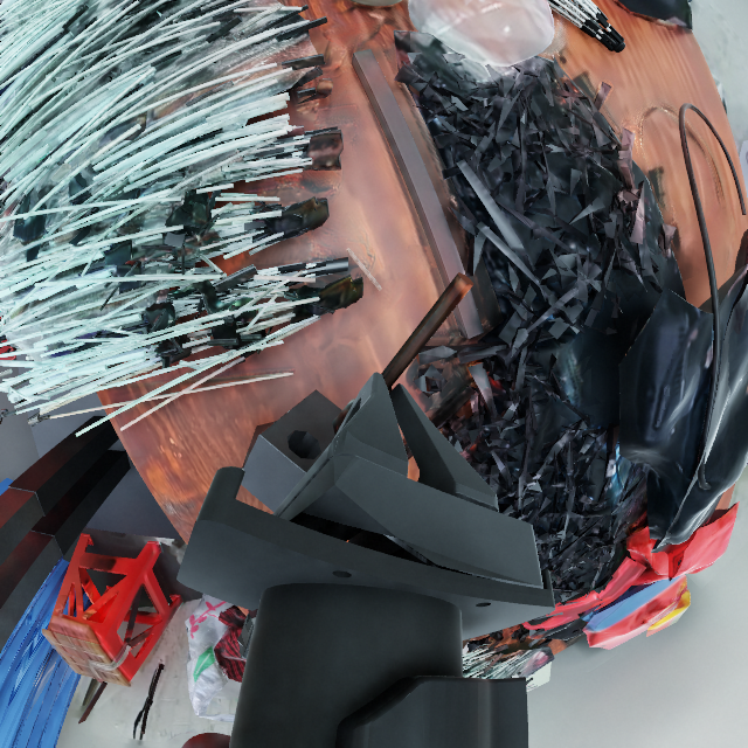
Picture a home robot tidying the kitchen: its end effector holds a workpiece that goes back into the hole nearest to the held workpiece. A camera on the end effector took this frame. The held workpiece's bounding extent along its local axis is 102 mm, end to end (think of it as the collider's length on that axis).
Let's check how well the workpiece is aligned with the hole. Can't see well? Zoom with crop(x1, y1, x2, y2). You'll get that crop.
crop(260, 350, 430, 520)
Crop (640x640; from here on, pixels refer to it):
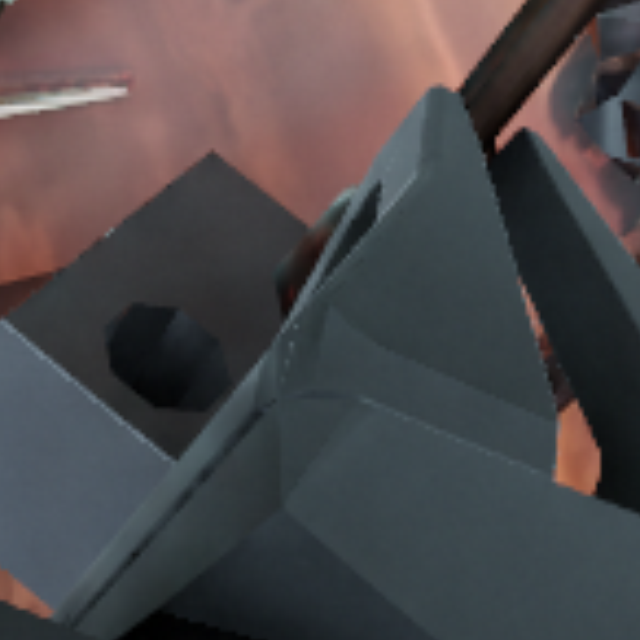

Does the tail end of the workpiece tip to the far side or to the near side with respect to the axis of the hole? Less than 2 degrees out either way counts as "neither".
near side

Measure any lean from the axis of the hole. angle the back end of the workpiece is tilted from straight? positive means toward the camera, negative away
+6°

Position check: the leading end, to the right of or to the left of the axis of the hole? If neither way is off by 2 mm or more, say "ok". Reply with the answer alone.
right

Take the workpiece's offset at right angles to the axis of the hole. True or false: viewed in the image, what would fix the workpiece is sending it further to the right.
False
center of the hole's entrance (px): (167, 356)
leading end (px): (317, 315)
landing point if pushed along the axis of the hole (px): (259, 395)
